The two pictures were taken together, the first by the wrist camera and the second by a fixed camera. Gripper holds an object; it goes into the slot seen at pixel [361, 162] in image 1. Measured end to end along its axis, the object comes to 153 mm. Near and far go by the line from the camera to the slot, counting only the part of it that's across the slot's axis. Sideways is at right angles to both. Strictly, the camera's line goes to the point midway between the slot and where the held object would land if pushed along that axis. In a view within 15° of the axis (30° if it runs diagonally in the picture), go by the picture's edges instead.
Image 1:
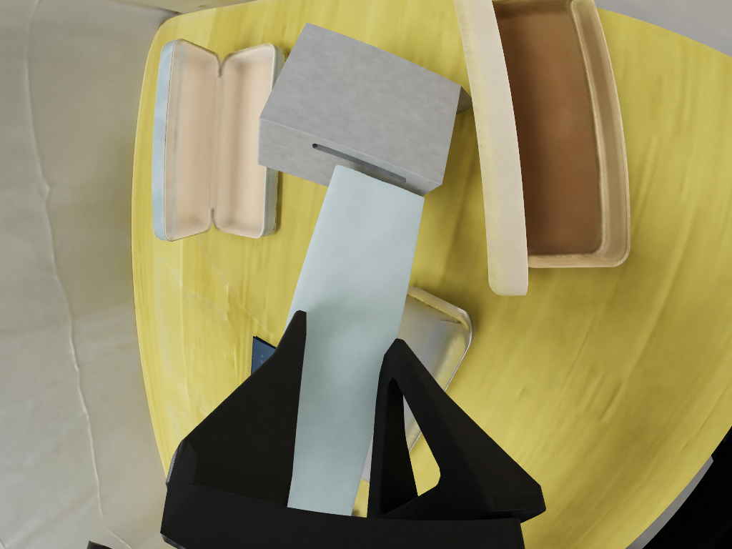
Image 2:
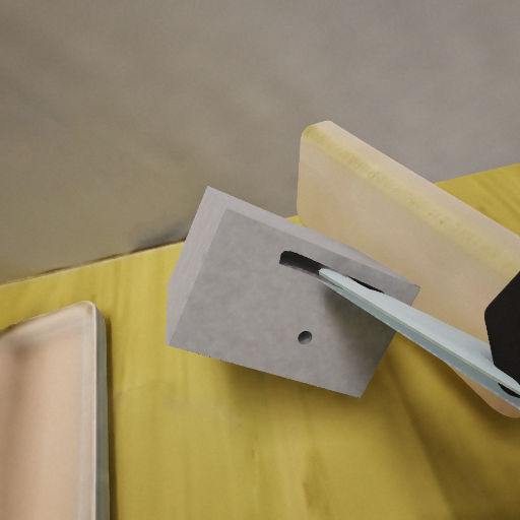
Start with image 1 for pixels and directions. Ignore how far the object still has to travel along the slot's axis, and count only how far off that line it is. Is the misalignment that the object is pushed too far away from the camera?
Yes

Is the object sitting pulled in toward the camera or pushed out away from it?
Pushed out away from the camera, 2 mm.

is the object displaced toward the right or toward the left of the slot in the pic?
toward the right

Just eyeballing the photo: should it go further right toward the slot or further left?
It should go further left.

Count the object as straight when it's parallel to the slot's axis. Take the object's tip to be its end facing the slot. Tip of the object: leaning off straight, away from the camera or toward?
Away

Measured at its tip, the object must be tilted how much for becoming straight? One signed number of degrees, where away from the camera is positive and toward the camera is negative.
-6°

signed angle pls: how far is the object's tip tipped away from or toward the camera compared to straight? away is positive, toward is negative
+6°
